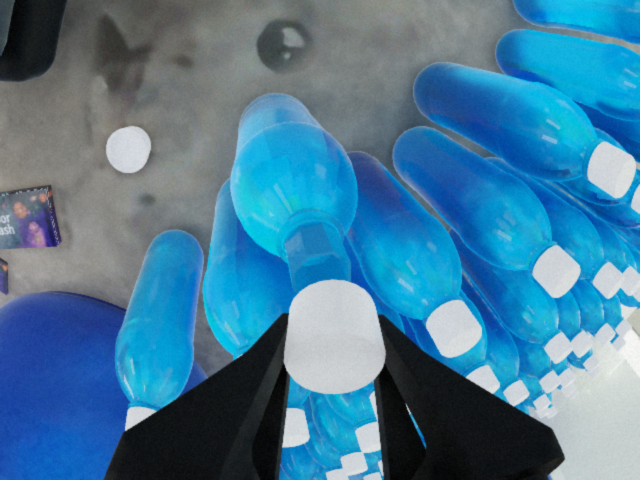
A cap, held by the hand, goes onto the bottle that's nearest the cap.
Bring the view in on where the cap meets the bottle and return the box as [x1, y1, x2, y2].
[260, 210, 430, 380]
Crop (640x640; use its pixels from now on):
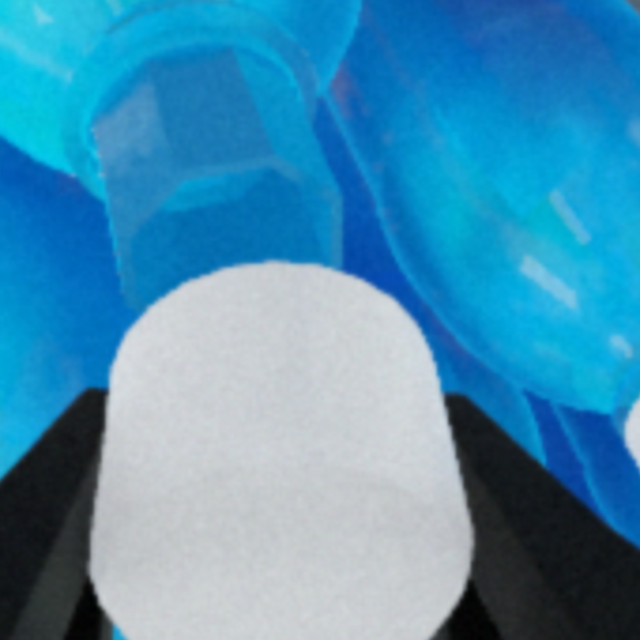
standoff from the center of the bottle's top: 18 mm
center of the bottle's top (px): [233, 252]
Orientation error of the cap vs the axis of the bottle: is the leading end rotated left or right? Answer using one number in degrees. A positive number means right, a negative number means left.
9
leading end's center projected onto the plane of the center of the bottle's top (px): [233, 269]
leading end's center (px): [273, 397]
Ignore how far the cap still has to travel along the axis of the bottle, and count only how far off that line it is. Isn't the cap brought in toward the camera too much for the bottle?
No
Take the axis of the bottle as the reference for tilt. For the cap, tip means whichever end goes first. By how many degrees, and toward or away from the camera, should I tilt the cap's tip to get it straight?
11 degrees, toward the camera.
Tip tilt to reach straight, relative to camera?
11° toward the camera.
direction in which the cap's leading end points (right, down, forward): [0.00, -0.44, 0.90]
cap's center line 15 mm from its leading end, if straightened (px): [313, 523]
